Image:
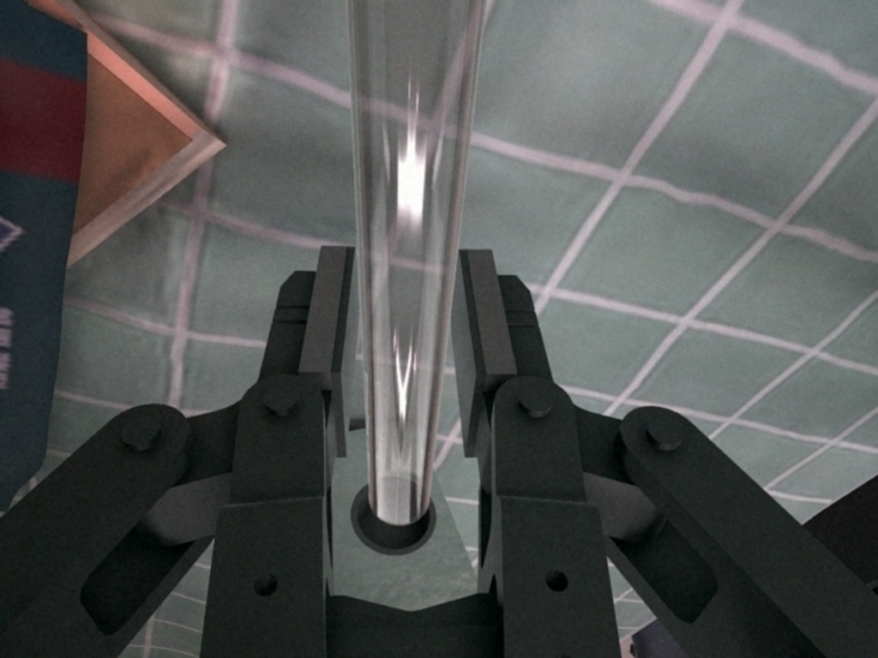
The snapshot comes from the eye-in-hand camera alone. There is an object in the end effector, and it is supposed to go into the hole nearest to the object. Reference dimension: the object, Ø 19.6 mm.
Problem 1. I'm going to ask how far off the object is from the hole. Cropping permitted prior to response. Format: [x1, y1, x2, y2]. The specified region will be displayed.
[220, 310, 530, 620]
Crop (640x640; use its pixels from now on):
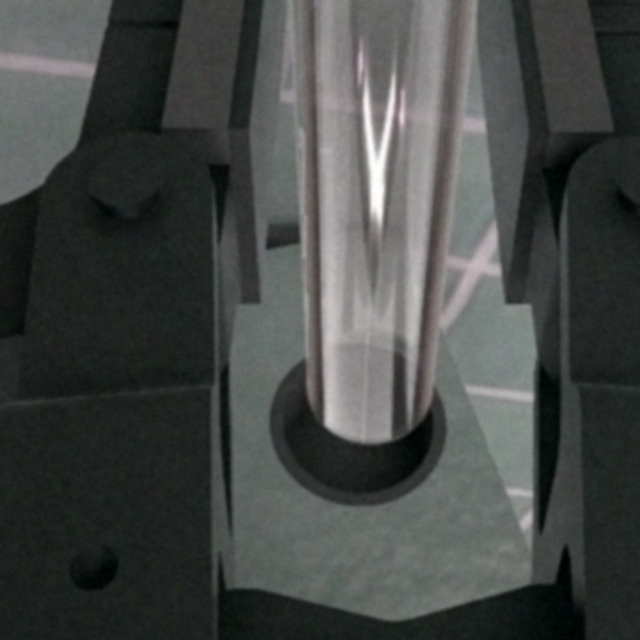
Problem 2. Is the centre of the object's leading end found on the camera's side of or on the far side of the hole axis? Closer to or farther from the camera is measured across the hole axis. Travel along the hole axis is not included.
Far side
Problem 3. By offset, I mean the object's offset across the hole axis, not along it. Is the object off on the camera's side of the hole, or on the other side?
the other side
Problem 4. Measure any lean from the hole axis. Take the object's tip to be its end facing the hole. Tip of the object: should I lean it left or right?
Left.
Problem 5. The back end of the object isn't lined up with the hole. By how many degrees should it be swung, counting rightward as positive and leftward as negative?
+5°
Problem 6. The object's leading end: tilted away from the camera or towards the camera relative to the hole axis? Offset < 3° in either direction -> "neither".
Away
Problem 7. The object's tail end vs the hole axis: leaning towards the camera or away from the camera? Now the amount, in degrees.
5° towards
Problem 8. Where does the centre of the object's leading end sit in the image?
(370, 385)
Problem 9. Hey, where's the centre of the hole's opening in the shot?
(358, 421)
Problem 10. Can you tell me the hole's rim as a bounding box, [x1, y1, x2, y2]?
[283, 354, 432, 493]
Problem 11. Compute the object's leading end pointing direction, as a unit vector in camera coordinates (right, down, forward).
[-0.06, 0.64, 0.76]
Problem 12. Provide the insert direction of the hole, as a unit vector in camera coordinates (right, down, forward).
[-0.15, 0.69, 0.71]
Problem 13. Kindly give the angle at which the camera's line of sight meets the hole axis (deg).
29
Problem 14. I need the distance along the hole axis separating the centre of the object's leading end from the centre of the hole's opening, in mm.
2.7
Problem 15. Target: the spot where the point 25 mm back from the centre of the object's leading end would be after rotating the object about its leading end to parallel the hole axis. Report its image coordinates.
(390, 294)
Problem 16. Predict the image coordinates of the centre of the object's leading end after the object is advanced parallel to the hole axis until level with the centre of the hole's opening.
(368, 394)
